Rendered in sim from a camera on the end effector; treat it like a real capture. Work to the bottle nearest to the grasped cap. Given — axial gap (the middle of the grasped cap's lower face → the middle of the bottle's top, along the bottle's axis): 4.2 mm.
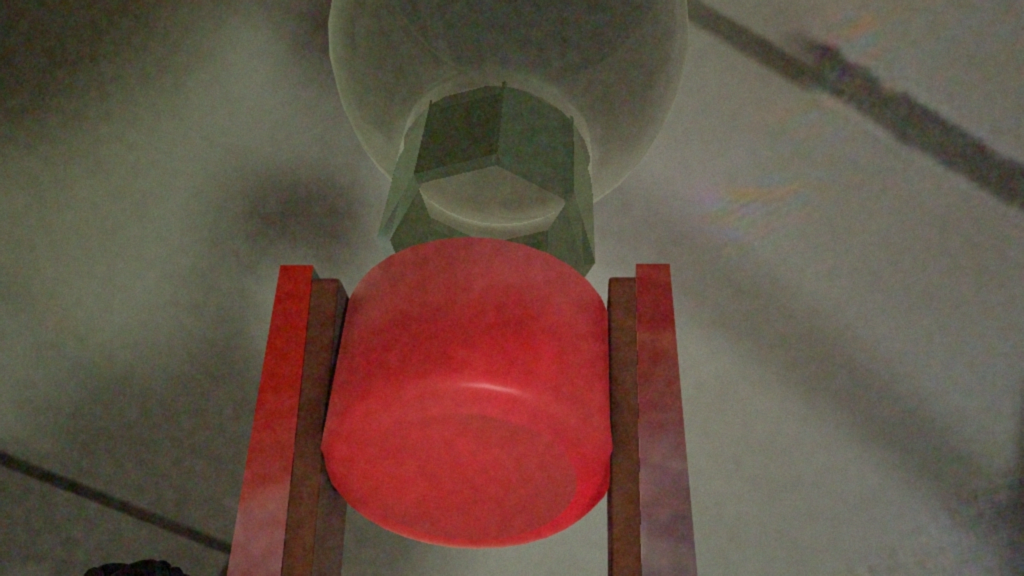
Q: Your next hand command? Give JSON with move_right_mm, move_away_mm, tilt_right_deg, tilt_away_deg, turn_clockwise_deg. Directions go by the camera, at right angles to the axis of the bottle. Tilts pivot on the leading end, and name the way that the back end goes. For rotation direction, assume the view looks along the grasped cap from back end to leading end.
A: {"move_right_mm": 0.0, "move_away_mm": -7.4, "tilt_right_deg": -1, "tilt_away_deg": -12, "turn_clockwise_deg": 0}
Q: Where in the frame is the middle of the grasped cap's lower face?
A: (479, 320)
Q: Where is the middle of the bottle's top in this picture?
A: (486, 250)
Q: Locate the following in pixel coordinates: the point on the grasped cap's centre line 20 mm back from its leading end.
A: (468, 458)
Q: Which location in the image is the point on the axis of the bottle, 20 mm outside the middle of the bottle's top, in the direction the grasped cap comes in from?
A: (475, 352)
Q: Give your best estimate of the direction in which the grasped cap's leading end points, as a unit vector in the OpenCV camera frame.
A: [0.04, -0.72, 0.69]
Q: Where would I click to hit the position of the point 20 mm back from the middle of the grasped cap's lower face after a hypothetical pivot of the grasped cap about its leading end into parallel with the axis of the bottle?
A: (467, 432)
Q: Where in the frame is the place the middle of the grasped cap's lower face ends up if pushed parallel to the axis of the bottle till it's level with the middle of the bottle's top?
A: (481, 300)
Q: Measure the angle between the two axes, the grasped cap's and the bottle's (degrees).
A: 12°
